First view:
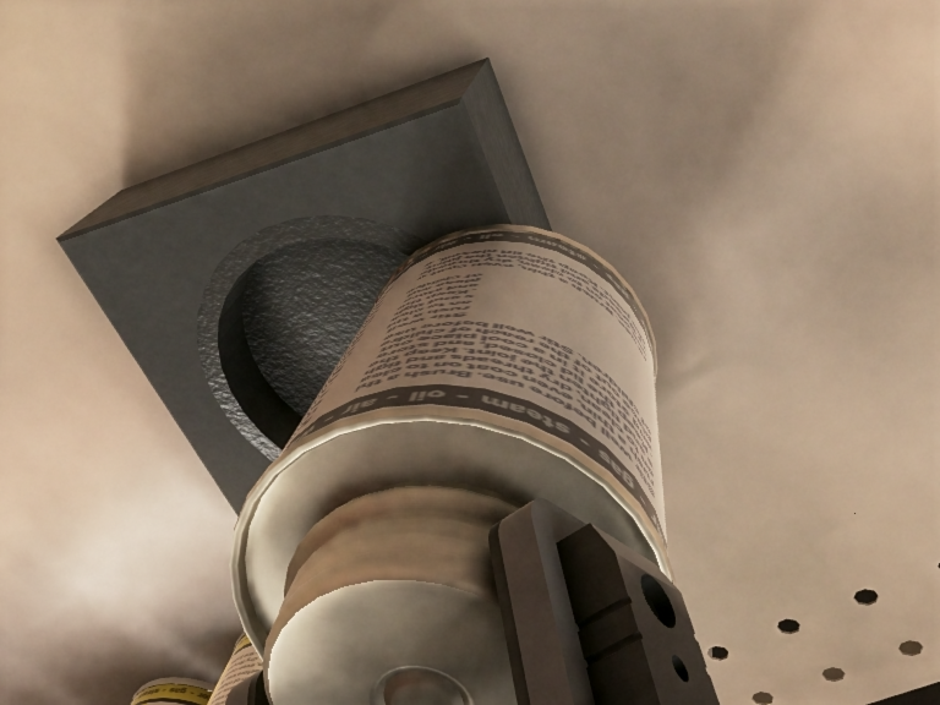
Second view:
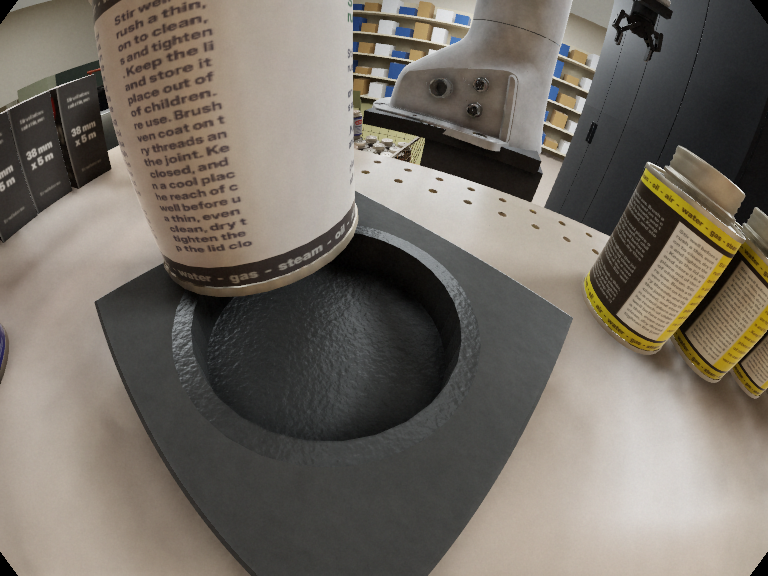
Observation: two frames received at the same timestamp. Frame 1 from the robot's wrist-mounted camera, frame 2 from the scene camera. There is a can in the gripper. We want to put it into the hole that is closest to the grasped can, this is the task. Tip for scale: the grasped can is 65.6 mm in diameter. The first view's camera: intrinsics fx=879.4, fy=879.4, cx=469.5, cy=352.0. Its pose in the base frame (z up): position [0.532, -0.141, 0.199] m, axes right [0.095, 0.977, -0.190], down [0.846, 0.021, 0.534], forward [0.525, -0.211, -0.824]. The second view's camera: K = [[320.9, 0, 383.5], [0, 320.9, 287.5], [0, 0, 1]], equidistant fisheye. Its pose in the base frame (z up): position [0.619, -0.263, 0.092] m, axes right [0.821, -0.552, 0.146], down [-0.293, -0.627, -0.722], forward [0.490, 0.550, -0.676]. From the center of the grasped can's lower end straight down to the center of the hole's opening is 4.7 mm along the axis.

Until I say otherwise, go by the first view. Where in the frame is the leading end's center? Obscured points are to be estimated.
[507, 363]

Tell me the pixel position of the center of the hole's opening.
[357, 372]

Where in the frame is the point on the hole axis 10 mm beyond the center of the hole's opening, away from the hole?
[344, 396]

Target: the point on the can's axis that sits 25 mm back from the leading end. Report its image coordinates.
[493, 419]

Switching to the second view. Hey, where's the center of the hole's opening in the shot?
[326, 306]

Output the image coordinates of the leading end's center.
[257, 224]

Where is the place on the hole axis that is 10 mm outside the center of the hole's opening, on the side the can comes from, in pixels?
[327, 278]

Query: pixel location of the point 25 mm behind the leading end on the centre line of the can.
[242, 152]

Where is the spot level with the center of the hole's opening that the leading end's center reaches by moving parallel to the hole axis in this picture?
[258, 236]

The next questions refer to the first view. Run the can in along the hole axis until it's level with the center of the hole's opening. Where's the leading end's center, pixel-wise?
[511, 352]

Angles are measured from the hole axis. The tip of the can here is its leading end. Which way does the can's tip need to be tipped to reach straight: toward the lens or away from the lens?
Toward the lens, by 7°.

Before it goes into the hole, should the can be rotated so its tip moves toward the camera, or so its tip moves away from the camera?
It should be rotated so its tip moves toward the camera.

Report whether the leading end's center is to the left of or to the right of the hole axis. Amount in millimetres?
32 mm right

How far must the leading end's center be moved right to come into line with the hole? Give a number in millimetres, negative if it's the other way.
-32

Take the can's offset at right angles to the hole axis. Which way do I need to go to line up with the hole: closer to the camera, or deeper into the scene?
Deeper into the scene.

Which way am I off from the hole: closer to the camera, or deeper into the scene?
Closer to the camera.
